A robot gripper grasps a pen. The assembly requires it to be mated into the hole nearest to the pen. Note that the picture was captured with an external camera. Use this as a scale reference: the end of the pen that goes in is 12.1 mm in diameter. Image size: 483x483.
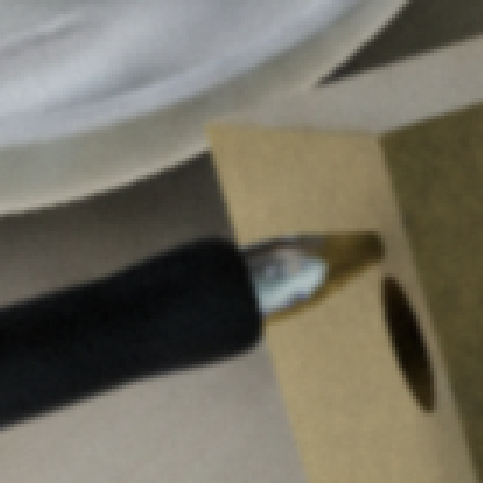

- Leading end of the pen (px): [380, 244]
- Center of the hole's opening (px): [408, 344]
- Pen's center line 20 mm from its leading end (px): [187, 307]
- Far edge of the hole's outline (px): [393, 348]
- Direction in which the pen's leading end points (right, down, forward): [0.93, -0.30, 0.19]
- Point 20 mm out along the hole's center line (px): [215, 405]

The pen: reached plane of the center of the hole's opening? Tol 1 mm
Yes
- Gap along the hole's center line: 0.2 mm
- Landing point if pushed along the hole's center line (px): [382, 244]
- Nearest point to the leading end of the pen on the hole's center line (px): [407, 344]

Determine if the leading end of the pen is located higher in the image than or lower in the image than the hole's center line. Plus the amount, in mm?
Higher, 10.0 mm
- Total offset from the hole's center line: 10.2 mm
